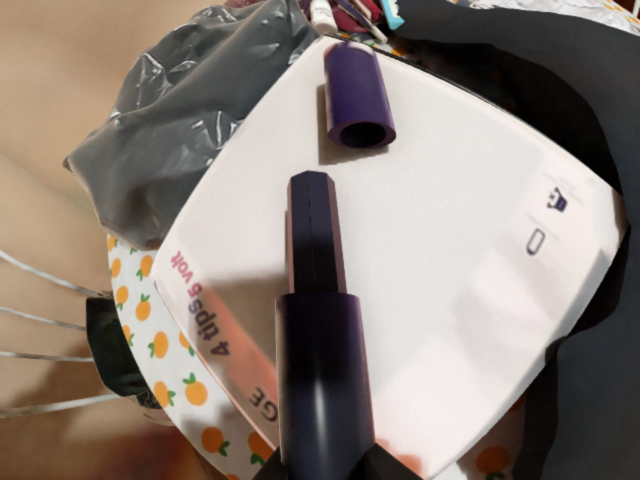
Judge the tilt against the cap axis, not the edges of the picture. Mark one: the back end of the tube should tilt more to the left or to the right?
left
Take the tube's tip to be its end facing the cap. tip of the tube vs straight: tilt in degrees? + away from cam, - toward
+12°
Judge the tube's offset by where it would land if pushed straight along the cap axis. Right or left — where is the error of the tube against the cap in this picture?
Left
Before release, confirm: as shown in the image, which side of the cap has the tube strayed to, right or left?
Left
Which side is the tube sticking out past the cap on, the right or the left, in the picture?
left
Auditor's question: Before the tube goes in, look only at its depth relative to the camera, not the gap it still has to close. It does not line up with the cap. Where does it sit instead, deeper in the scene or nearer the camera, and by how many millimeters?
Deeper in the scene, 2.1 mm
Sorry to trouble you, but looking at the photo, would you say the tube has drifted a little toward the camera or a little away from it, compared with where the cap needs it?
away
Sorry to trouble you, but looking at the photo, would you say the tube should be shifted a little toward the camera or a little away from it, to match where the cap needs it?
toward
